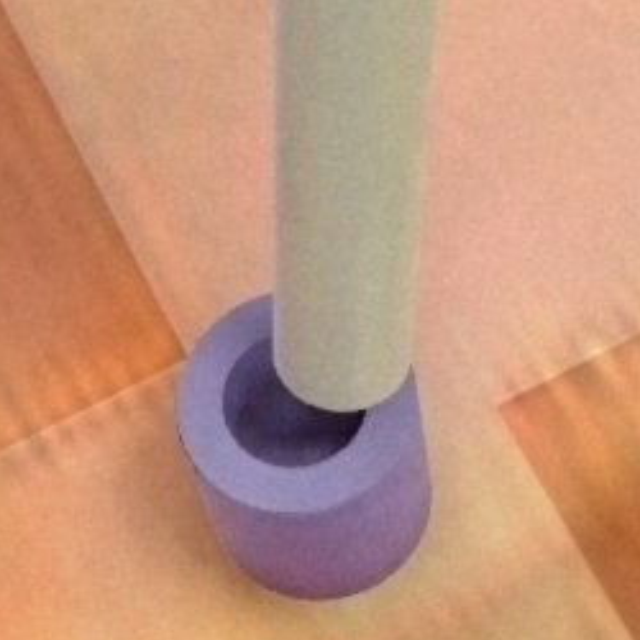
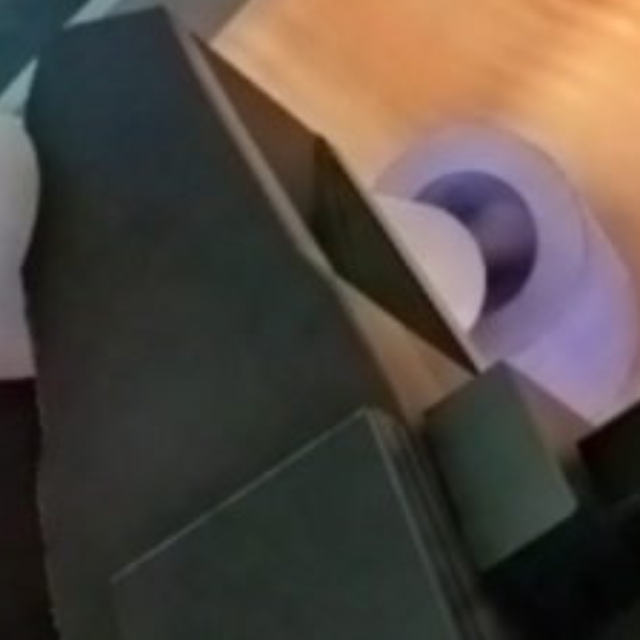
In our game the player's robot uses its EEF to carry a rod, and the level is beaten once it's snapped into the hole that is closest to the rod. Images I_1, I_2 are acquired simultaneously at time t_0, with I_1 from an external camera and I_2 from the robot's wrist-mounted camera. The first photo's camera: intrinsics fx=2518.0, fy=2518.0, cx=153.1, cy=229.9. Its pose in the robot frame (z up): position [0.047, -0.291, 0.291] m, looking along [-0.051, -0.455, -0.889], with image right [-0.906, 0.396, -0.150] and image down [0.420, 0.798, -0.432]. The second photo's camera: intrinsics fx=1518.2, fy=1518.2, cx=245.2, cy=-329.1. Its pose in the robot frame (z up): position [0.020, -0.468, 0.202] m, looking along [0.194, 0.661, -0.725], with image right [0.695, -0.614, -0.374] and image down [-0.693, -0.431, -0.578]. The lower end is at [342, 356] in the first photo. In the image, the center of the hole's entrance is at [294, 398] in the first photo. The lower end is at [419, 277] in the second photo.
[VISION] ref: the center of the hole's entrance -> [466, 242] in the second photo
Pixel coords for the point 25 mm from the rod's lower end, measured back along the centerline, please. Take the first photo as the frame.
[347, 213]
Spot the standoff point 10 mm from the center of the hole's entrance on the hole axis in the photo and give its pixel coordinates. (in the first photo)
[285, 364]
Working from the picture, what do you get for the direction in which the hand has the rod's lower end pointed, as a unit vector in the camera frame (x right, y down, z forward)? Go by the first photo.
[0.04, 0.63, 0.78]
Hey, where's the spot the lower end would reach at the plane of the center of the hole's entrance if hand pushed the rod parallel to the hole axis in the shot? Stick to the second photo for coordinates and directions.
[430, 288]
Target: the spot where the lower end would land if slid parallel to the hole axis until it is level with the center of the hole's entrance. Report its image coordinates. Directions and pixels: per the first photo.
[345, 371]
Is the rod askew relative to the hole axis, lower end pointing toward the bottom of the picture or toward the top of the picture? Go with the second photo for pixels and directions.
up
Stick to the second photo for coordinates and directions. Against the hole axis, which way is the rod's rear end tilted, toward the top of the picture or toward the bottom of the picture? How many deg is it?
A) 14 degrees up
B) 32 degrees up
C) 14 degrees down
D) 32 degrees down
C
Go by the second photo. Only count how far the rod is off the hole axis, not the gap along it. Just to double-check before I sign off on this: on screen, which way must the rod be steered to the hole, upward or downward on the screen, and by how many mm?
Upward, 4.6 mm
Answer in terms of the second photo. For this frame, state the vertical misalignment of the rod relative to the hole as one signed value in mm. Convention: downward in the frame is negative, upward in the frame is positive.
-4.6 mm
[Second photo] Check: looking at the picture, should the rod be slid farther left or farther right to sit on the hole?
Farther right
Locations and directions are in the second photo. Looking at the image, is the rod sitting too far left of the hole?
Yes
